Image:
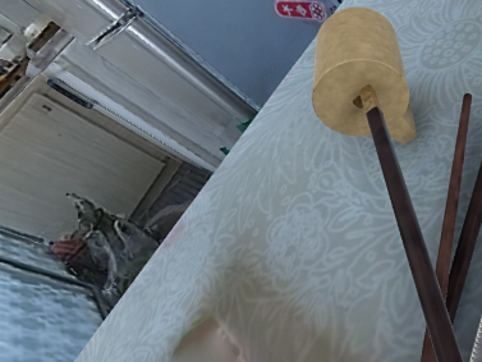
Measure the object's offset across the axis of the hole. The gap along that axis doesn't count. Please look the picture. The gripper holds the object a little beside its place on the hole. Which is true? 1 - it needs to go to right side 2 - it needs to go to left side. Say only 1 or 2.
2
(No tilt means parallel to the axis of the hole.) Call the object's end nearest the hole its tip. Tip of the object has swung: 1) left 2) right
1
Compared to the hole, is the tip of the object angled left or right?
Left.
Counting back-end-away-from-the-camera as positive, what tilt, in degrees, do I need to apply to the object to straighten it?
6 degrees
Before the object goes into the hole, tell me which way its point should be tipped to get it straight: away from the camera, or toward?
Toward
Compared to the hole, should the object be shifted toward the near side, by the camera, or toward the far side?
Toward the far side, 8.9 mm.
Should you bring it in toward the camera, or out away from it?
Out away from it
